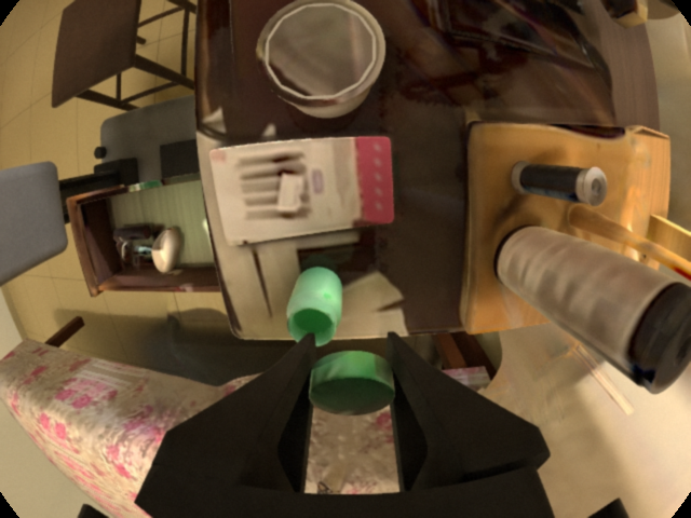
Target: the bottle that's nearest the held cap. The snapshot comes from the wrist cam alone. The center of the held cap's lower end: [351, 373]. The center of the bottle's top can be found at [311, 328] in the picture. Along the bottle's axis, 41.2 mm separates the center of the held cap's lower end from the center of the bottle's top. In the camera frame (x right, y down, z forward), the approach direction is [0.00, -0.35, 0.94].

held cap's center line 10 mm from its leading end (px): [352, 397]
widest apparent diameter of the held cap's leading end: 81 px
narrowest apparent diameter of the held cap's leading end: 42 px
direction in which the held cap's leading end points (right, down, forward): [0.00, -0.57, 0.82]
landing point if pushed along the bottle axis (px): [350, 315]
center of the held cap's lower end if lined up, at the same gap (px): [300, 386]
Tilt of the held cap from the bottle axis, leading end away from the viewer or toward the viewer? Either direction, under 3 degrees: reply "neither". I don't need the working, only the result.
toward
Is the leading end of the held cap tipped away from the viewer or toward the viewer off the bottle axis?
toward
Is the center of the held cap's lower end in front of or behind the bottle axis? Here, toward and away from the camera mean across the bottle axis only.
in front
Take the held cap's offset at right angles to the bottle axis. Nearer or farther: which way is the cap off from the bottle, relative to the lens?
Nearer
